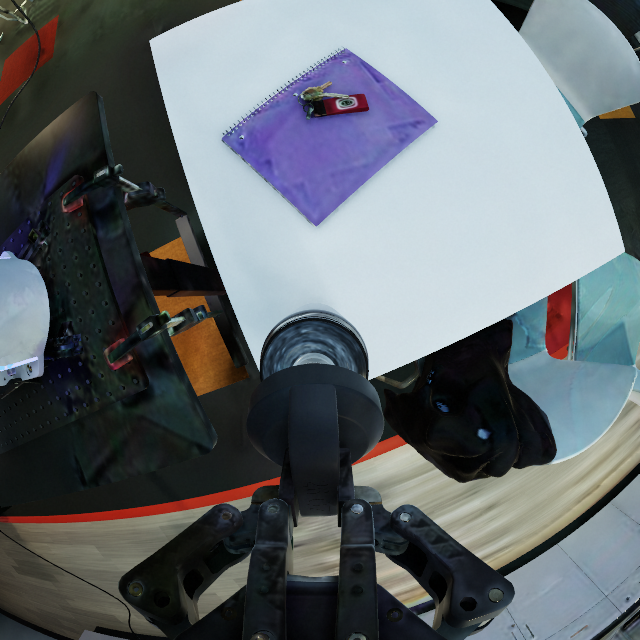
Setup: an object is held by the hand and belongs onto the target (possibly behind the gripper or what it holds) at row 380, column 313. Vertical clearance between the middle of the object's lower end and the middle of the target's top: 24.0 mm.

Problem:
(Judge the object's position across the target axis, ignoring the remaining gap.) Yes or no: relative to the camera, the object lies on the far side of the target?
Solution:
Yes
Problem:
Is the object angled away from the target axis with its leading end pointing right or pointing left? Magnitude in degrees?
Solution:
Left, 2°
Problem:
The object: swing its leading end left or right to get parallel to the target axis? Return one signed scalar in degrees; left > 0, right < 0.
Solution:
-2
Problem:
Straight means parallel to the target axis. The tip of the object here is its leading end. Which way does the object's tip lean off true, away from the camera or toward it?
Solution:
Toward
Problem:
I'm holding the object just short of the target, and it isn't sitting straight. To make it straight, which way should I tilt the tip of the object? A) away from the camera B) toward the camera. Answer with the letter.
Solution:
A
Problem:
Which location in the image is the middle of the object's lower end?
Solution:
(314, 413)
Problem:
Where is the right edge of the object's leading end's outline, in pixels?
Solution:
(379, 411)
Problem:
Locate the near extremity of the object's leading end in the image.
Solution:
(317, 362)
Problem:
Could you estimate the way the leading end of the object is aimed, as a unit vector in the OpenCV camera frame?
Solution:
[-0.03, -0.53, 0.85]
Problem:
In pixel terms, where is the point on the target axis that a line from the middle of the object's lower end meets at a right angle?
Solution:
(313, 391)
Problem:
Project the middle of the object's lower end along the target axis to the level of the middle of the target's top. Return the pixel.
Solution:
(315, 399)
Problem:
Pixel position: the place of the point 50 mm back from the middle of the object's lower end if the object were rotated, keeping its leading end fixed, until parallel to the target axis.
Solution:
(314, 455)
